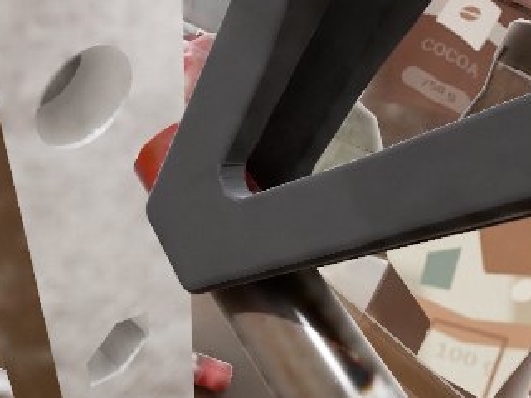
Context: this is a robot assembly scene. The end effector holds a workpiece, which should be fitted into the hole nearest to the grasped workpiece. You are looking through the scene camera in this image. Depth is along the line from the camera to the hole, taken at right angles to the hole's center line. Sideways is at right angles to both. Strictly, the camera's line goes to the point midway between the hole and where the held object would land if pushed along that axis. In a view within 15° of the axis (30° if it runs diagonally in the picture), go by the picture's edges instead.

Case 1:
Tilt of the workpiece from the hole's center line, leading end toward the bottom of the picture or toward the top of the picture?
Up

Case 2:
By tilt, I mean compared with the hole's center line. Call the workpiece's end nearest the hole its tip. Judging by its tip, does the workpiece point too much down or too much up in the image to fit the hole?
up

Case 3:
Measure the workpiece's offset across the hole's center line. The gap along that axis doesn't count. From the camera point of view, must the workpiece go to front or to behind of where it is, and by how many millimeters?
To front, 1.4 mm

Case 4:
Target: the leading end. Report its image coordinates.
(169, 140)

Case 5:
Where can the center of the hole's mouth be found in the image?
(86, 98)

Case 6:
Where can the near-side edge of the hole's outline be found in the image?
(52, 74)

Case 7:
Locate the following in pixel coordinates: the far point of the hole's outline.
(116, 118)

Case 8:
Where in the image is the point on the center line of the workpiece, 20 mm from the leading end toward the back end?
(238, 244)

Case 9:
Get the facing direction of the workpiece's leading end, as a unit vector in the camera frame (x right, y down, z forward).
[-0.58, -0.68, 0.45]

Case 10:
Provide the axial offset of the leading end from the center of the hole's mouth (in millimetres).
17.1

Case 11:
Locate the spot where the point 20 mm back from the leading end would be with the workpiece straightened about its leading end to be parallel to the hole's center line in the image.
(265, 208)

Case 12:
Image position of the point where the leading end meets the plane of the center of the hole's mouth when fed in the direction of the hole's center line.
(99, 91)
